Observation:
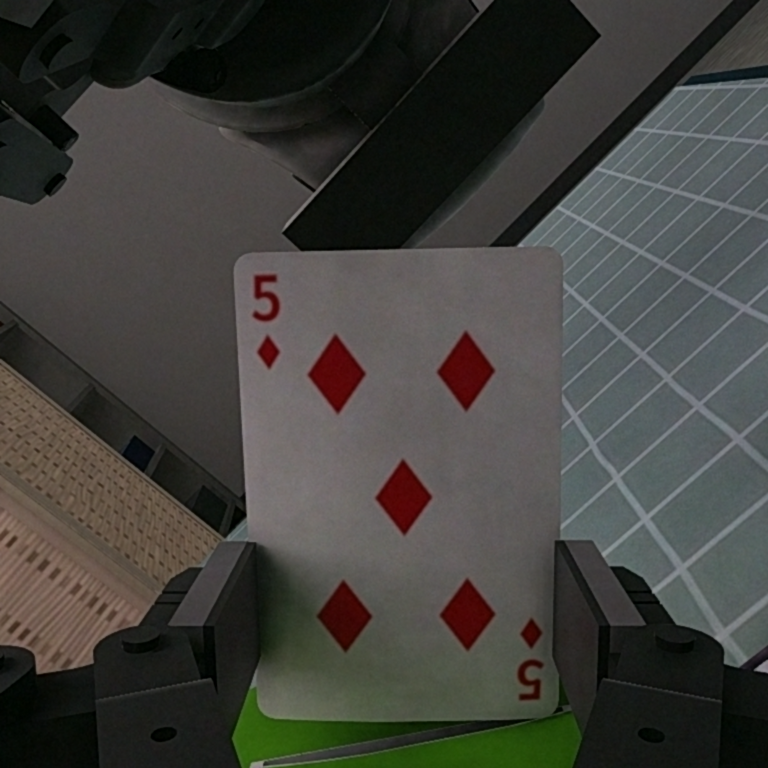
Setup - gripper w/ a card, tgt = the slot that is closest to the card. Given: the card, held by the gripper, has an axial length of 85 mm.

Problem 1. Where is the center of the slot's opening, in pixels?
[411, 739]

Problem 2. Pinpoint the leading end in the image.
[407, 719]

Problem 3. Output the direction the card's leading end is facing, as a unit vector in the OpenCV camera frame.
[0.02, 0.99, 0.17]

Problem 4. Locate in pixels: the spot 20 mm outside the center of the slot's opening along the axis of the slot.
[390, 641]

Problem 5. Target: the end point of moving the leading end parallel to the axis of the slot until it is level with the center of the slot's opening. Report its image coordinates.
[412, 744]

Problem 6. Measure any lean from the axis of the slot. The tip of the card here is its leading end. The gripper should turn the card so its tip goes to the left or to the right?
So the tip goes to the right.

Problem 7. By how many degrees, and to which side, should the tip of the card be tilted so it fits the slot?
10.5° to the right

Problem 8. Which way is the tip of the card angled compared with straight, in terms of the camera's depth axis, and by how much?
Away from the camera, 1.6°

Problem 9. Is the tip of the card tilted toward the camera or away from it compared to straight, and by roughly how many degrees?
Away from the camera, 1.6°

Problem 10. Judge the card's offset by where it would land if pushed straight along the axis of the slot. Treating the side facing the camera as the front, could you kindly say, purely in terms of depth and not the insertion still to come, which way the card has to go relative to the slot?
Toward the back
